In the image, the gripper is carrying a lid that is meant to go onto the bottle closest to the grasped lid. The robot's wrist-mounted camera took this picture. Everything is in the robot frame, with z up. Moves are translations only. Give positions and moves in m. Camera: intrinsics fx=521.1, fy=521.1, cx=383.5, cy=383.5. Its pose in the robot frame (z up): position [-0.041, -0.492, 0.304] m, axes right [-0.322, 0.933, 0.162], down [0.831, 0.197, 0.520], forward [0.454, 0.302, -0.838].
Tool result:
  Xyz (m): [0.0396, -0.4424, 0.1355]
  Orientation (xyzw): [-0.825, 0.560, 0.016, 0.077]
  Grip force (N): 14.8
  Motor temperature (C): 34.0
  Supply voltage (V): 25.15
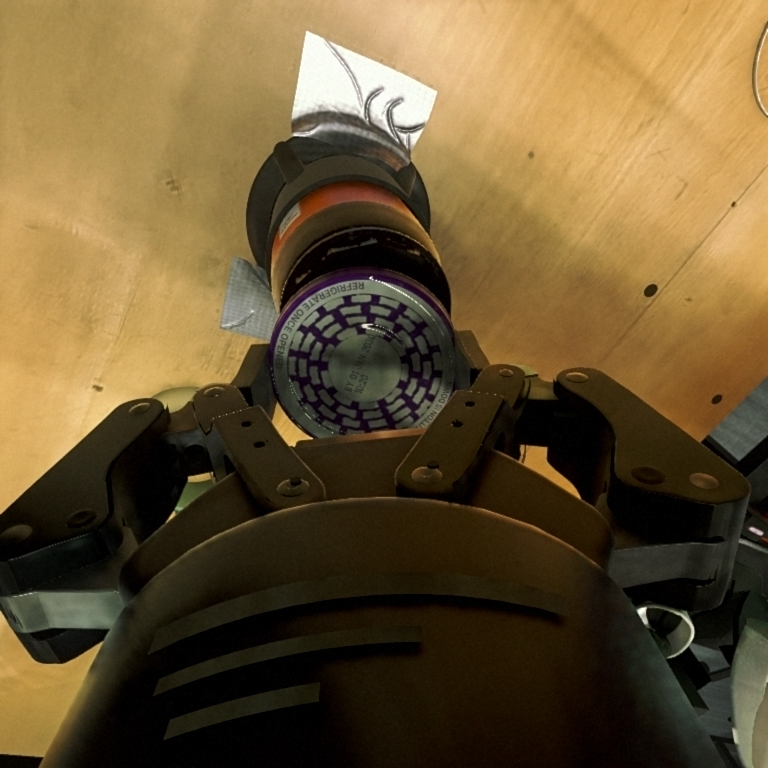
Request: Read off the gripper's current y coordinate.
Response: -0.4424 m
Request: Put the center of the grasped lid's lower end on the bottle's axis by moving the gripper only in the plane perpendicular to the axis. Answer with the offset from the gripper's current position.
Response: [-0.0105, 0.0001, 0.0000]
